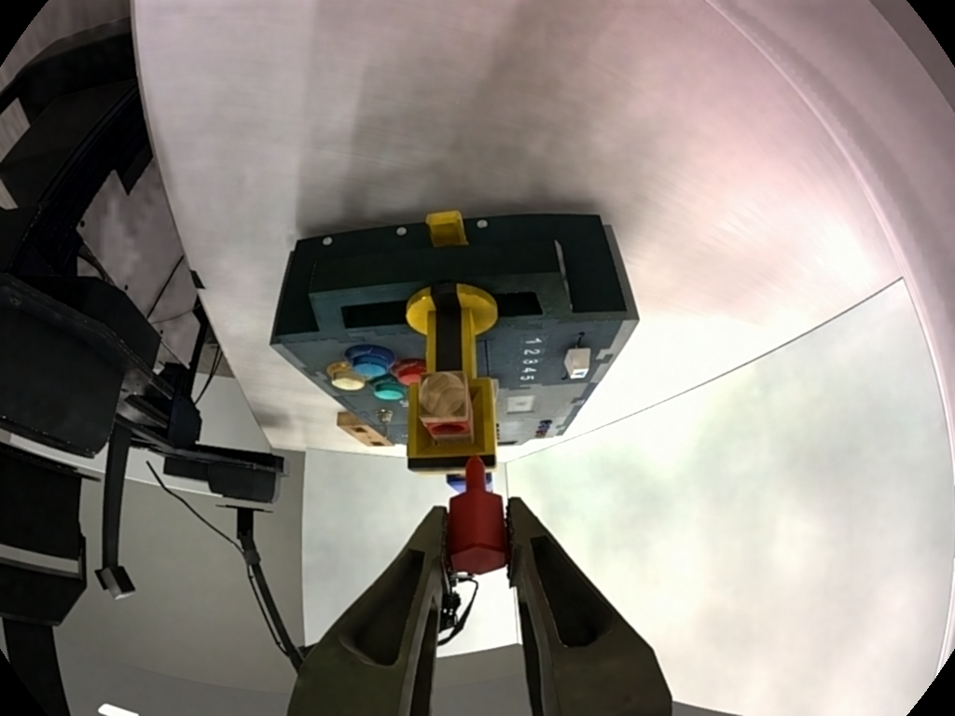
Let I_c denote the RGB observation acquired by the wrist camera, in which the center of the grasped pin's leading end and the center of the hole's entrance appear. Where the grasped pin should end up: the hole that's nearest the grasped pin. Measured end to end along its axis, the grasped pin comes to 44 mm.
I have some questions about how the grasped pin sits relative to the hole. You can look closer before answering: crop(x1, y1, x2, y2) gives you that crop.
crop(420, 390, 550, 520)
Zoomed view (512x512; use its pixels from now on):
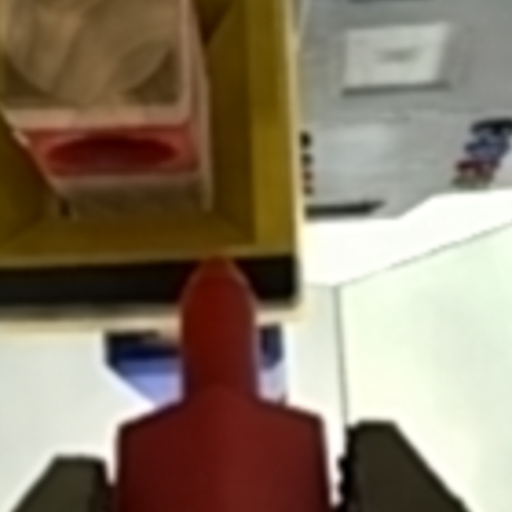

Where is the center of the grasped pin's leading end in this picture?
(216, 266)

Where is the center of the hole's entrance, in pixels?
(111, 152)

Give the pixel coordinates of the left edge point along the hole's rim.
(49, 153)

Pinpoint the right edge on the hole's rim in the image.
(172, 151)

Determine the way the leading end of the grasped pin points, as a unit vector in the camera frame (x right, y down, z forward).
[-0.03, -0.50, 0.87]

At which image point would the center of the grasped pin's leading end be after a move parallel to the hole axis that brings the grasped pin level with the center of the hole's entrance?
(212, 156)

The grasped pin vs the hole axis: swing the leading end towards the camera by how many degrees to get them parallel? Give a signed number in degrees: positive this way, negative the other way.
36

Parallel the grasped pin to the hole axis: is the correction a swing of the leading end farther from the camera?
No

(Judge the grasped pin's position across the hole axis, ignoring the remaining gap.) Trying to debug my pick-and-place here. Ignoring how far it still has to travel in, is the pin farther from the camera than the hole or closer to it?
Farther

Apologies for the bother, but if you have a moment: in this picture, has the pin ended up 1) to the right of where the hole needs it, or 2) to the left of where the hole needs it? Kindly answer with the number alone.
1

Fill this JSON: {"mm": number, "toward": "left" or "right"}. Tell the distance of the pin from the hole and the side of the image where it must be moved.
{"mm": 10, "toward": "left"}

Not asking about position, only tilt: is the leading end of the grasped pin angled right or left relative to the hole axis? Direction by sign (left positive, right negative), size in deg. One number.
-1
